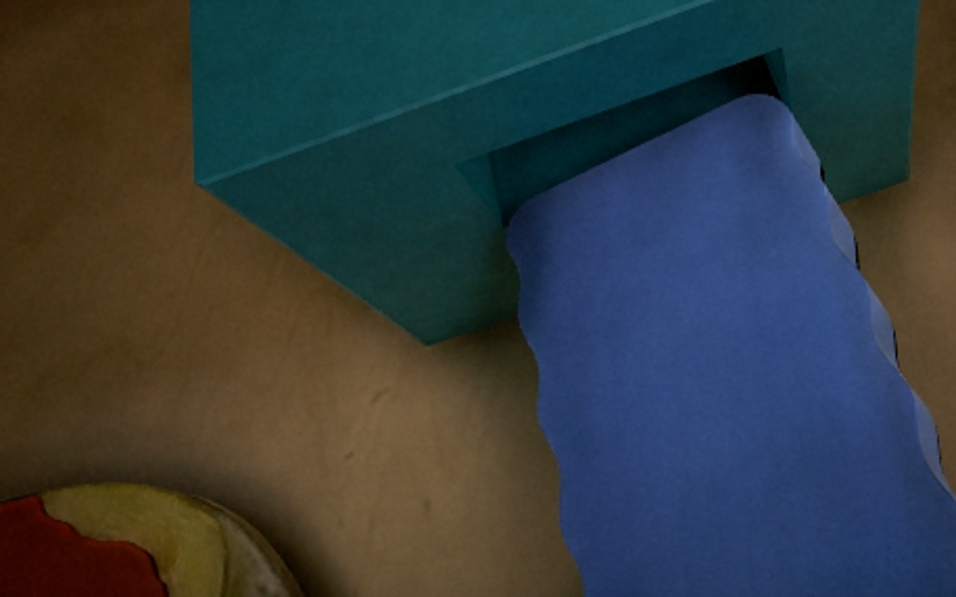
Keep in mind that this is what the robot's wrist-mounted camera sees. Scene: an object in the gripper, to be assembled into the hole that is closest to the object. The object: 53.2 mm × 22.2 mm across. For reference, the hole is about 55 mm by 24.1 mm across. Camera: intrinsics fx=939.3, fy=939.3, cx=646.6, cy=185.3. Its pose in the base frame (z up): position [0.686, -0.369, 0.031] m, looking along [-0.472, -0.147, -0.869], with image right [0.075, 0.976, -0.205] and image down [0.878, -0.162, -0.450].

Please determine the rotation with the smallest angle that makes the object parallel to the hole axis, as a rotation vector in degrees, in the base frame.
[0, 1, 0]

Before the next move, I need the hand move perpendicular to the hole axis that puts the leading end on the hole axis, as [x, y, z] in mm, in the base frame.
[0.4, -1.8, 8.5]

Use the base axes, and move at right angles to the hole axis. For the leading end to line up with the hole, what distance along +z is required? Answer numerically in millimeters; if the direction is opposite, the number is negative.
8.5

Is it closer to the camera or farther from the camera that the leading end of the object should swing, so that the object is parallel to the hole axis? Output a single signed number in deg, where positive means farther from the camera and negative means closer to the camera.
-1.5

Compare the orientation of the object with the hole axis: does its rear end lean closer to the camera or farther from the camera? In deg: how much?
1.5° closer

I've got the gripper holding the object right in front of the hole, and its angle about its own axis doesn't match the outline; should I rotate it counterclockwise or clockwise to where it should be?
Rotate it 11.5° clockwise.

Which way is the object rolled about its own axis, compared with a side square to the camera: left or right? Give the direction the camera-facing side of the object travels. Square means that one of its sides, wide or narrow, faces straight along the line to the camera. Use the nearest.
left

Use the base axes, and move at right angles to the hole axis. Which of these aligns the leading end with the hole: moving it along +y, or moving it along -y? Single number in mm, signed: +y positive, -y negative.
-1.8

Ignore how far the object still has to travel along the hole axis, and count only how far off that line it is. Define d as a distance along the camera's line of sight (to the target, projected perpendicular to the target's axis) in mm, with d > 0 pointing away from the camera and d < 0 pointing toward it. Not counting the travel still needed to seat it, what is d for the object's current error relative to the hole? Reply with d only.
8.3

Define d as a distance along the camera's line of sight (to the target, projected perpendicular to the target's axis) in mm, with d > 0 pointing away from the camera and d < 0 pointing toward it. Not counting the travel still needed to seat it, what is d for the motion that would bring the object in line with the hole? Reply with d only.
-8.3

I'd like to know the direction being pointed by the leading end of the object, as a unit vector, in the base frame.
[-0.98, -0.19, -0.03]
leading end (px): [655, 173]
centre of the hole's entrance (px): [632, 144]
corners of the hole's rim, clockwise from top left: [451, 165], [782, 47], [794, 125], [504, 227]
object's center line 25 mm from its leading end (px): [695, 300]
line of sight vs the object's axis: 58.5°
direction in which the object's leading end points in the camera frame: [-0.25, -0.82, 0.51]
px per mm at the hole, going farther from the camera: 3.2
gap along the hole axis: 1.8 mm
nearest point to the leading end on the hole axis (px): [635, 153]
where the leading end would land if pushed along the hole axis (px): [653, 164]
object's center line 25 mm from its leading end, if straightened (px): [696, 301]
